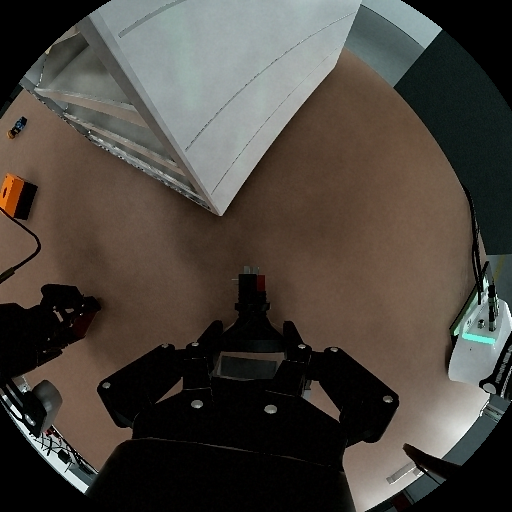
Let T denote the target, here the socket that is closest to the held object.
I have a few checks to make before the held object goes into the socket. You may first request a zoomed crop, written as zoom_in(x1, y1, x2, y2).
zoom_in(150, 230, 340, 420)
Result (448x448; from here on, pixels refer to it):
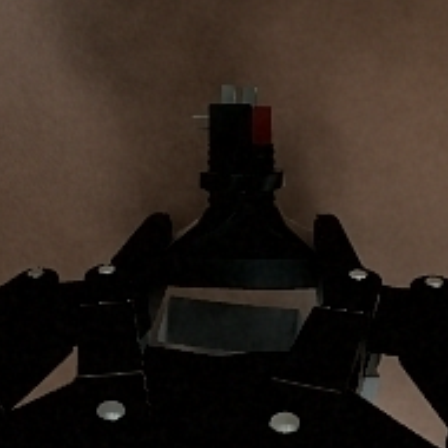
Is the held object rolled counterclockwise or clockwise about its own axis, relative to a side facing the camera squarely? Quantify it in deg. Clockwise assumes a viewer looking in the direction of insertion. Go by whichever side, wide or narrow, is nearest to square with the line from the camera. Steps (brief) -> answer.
Across its leading end, its midline runs from (170, 269) to (316, 271)
Square to the camera, that would run from (169, 271) to (315, 269)
So it's rolled about 4° clockwise
So: 4° clockwise
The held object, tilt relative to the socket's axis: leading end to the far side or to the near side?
near side
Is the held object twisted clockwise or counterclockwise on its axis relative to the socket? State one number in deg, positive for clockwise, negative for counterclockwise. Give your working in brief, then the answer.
Across its leading end, its midline runs from (170, 269) to (316, 271)
Matched to the socket, that would run from (169, 271) to (315, 269)
So it's rolled about 6° clockwise
So: 6
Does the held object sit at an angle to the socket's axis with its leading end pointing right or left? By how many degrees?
8° right
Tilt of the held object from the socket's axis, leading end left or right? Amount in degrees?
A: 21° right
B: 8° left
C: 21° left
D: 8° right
D
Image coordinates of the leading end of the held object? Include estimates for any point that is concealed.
(242, 272)
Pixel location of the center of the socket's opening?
(235, 325)
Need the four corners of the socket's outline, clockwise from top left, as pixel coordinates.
(169, 295), (299, 309), (313, 356), (156, 341)
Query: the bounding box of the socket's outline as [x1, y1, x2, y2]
[156, 295, 313, 356]
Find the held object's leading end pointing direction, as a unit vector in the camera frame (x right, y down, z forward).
[0.01, 0.99, -0.11]
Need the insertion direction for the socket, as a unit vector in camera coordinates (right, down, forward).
[-0.13, 0.99, -0.03]
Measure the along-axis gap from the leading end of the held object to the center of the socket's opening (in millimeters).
21.9
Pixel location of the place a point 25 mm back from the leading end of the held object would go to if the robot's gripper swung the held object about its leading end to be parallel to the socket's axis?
(251, 204)
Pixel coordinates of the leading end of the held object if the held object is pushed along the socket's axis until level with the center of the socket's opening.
(234, 325)
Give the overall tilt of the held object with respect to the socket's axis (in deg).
9
